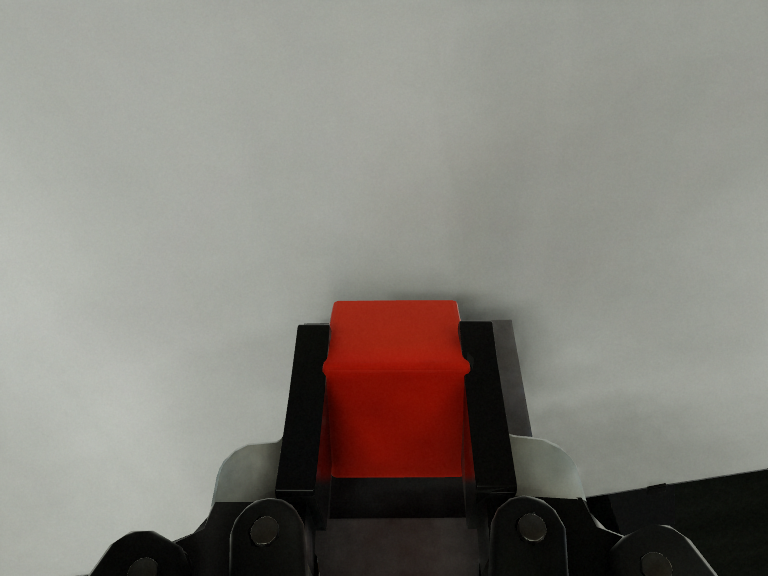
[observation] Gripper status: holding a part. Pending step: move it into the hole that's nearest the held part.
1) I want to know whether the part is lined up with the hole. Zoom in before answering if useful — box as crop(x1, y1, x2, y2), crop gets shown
crop(250, 216, 610, 576)
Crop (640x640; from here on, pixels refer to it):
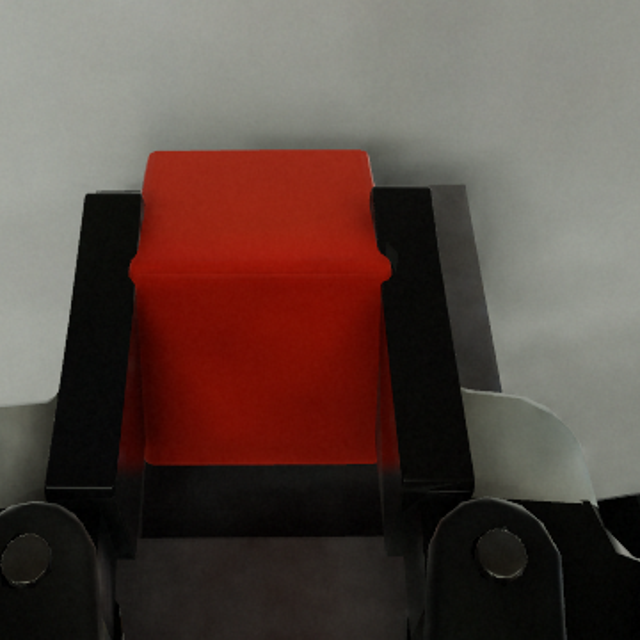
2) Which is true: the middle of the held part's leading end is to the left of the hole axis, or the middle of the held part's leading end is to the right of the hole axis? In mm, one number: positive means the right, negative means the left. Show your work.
Leading end at (261, 390), hole at (260, 410)
Gap along the axis ≈ 7.2 mm
Pushed straight in, it lands at (262, 414)
Its miss has a component of 2.1 px to the right
Scale that way ≈ 7.1 px/mm
Offset = 2.1 / 7.1 = 0.3 mm
=> +0.3
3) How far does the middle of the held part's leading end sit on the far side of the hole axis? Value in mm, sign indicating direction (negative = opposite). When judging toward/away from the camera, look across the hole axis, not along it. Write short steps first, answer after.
Leading end at (261, 390), hole at (260, 410)
Gap along the axis ≈ 7.2 mm
Pushed straight in, it lands at (262, 414)
Its miss has a component of 4.3 px nearer to the camera
Scale that way ≈ 6.65 px/mm
Offset = 4.3 / 6.65 = 0.6 mm
=> -0.6
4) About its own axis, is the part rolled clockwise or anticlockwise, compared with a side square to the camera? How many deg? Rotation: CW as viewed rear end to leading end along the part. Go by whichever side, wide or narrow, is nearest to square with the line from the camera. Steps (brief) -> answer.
Across its leading end, its midline runs from (150, 391) to (372, 390)
Square to the camera, that would run from (150, 391) to (372, 390)
So it's rolled about 0°
=> 0°
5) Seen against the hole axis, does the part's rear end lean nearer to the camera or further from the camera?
further
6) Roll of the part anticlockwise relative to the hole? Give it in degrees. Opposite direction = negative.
0
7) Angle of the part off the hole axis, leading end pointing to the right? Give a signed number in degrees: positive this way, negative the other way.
-1
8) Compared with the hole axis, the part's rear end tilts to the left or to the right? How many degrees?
1° right
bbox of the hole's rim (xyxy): [122, 300, 401, 538]
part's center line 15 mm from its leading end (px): (260, 299)
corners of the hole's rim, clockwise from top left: (140, 303), (377, 300), (401, 536), (122, 538)
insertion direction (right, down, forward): [0.03, 0.65, 0.76]
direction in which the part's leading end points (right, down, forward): [0.02, 0.90, 0.43]
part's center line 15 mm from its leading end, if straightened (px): (259, 335)
